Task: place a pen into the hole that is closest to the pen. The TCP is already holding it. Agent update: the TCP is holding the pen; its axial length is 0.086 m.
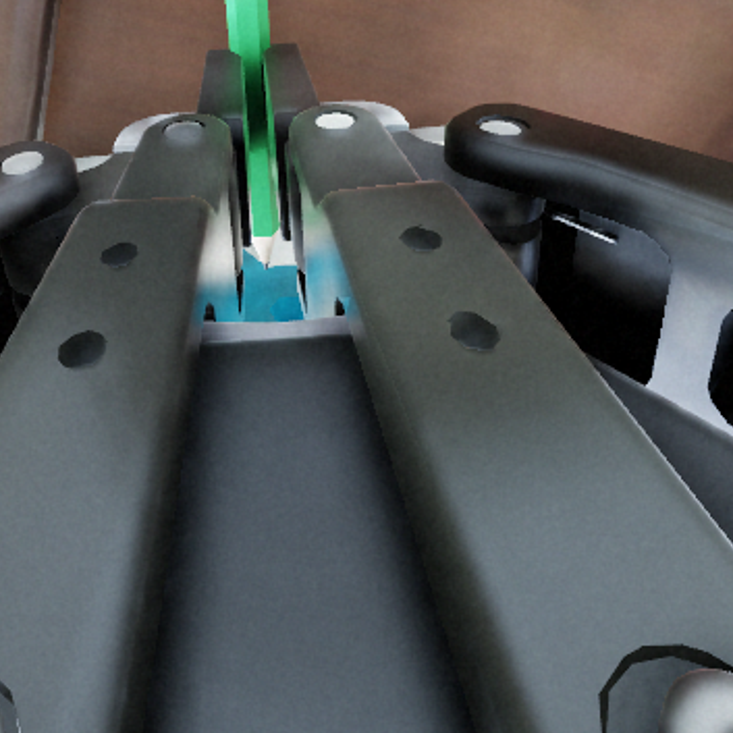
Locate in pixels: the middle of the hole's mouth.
(289, 309)

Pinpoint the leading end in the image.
(266, 269)

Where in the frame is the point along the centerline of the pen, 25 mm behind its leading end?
(259, 172)

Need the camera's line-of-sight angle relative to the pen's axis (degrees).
50

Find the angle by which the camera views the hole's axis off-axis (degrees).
47

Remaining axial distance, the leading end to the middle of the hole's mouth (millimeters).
7.1 mm

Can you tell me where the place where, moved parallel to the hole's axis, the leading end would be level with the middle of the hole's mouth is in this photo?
(268, 294)

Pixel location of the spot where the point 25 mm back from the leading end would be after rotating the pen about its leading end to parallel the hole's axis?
(258, 172)

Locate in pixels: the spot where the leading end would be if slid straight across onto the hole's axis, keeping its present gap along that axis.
(287, 283)

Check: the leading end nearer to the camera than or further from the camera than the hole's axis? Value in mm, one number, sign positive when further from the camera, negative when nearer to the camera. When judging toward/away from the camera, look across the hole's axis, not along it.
4.9

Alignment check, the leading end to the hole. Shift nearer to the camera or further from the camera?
nearer

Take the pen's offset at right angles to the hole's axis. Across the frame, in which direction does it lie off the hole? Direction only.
left

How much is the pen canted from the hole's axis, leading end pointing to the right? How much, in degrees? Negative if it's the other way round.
0

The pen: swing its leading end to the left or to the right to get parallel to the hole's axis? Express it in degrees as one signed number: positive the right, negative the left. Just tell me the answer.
0

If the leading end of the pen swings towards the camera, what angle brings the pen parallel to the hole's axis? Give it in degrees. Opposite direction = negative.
0
